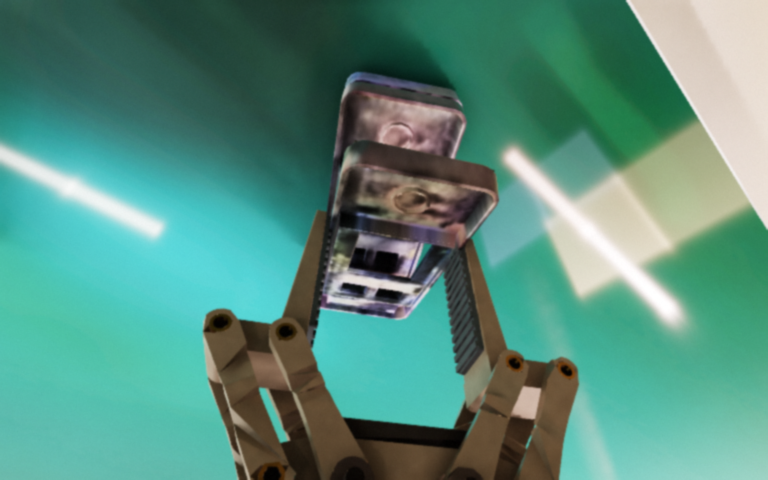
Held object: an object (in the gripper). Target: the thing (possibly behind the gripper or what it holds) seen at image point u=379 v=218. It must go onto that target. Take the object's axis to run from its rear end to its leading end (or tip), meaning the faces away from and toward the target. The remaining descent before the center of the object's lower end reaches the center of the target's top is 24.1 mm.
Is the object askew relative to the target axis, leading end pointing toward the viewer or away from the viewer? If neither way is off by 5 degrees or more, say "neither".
toward
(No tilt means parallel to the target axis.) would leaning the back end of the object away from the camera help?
no
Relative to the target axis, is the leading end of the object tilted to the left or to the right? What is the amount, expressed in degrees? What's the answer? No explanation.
right, 4 degrees
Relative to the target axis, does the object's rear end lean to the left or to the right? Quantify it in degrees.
left, 4 degrees
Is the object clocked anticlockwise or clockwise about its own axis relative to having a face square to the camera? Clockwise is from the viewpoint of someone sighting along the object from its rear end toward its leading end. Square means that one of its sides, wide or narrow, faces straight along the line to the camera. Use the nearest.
clockwise
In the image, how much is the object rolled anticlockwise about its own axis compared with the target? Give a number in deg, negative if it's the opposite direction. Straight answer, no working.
-2
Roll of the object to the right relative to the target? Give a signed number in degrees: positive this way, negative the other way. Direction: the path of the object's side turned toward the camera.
2
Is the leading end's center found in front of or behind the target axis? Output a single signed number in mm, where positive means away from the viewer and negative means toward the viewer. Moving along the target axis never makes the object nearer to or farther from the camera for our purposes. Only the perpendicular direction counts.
-3.8
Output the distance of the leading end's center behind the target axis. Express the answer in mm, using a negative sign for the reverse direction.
-3.8
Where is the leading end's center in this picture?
(385, 243)
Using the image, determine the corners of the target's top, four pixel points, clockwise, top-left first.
(342, 87), (472, 112), (404, 302), (315, 291)
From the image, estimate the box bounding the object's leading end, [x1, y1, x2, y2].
[315, 134, 502, 302]
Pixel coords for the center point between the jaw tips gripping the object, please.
(391, 237)
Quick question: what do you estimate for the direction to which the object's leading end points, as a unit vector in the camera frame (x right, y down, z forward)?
[0.06, -0.85, 0.53]
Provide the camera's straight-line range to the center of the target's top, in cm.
21.6 cm
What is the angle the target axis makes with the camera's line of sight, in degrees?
39 degrees
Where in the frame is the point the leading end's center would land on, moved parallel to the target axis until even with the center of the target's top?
(385, 212)
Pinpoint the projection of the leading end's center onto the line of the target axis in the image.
(379, 249)
